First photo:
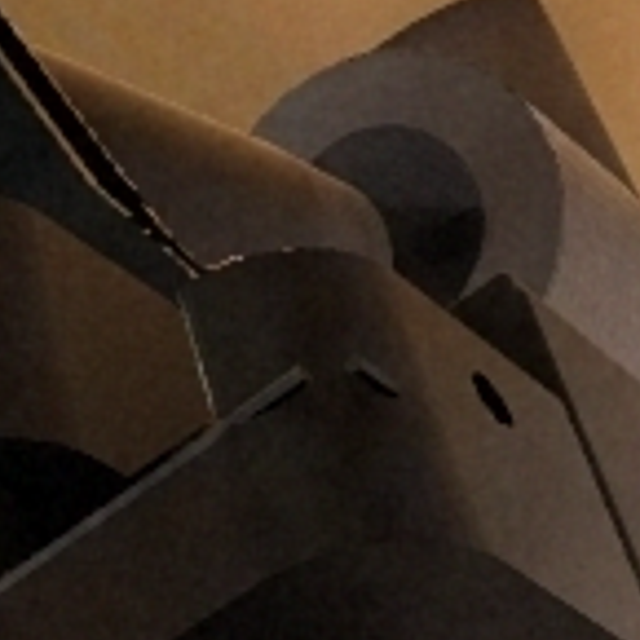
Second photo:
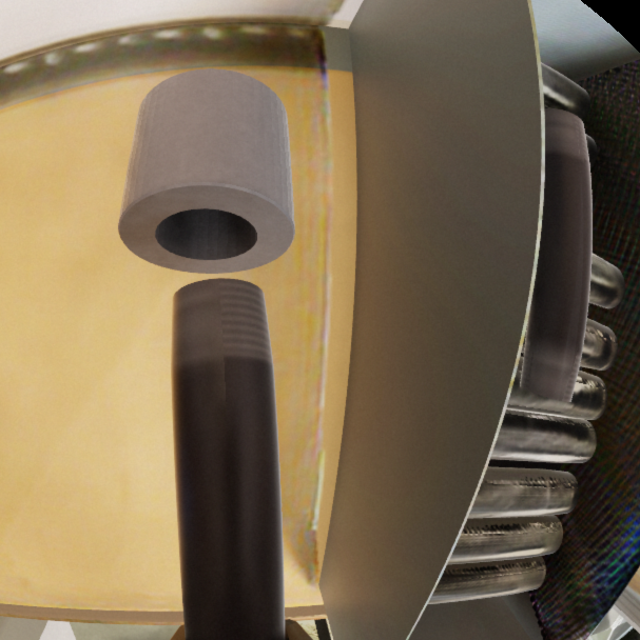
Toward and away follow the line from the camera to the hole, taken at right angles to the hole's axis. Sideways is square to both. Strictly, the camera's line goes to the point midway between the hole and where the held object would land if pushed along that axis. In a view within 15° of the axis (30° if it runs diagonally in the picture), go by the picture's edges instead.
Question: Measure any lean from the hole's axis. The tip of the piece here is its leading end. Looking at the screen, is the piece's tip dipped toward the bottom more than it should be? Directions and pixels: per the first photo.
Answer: No
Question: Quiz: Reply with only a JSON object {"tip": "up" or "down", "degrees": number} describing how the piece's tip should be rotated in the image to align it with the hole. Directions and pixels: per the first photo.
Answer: {"tip": "down", "degrees": 5}
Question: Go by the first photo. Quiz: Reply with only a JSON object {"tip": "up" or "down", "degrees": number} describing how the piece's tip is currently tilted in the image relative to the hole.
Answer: {"tip": "up", "degrees": 5}
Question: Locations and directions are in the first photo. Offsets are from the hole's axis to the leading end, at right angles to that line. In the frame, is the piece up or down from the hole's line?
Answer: It's down from the line in the frame.
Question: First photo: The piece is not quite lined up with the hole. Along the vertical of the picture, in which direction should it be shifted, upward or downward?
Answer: Upward
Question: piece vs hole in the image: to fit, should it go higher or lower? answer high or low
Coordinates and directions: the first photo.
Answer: high
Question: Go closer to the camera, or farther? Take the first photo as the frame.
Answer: Farther.
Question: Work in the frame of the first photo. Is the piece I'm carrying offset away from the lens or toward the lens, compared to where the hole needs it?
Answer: It's offset toward the lens.
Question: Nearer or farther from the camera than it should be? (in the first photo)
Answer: nearer
